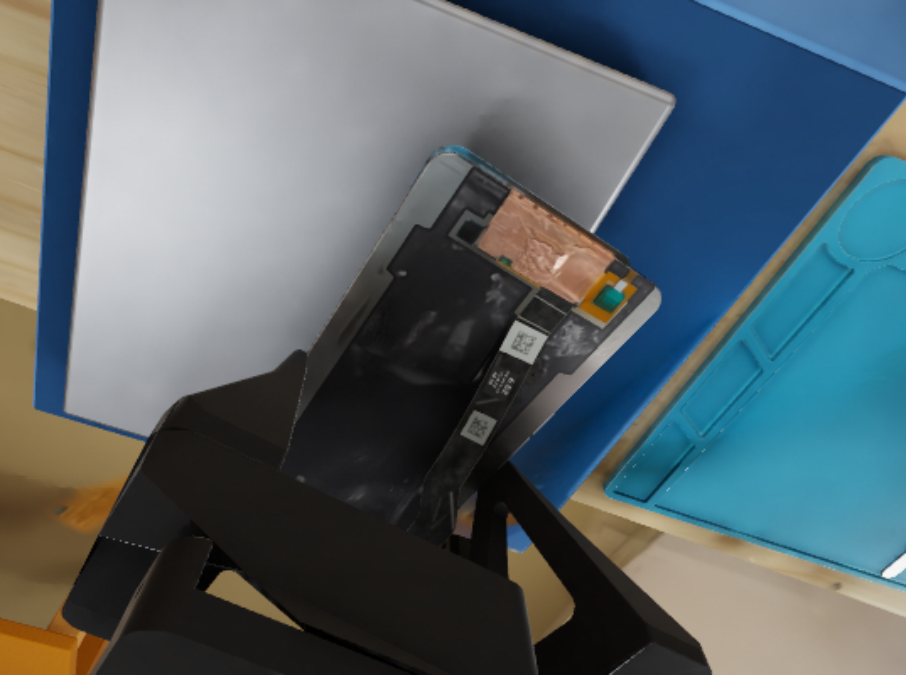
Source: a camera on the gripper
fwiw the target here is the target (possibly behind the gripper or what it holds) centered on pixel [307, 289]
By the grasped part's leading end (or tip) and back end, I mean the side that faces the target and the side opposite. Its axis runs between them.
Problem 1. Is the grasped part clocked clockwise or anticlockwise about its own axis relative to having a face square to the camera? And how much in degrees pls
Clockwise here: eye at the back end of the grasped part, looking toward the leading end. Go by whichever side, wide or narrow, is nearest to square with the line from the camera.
clockwise, 29°
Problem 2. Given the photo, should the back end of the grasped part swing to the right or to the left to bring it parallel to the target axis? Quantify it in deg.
left, 1°
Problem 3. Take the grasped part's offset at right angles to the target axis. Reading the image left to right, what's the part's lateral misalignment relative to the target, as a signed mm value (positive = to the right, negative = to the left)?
+40 mm
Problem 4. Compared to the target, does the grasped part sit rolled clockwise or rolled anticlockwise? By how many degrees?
clockwise, 10°
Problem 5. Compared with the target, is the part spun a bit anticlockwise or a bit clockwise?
clockwise
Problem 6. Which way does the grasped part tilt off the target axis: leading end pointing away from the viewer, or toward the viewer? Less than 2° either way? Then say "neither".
neither
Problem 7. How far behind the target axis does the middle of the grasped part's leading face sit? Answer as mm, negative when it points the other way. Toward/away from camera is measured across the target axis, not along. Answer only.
22
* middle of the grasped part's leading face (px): (399, 420)
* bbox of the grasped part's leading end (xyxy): [201, 133, 673, 590]
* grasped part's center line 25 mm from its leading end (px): (396, 476)
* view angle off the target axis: 29°
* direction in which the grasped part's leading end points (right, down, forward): [0.05, -0.50, 0.86]
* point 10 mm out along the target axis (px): (300, 303)
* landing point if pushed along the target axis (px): (404, 369)
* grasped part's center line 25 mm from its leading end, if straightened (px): (394, 477)
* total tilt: 2°
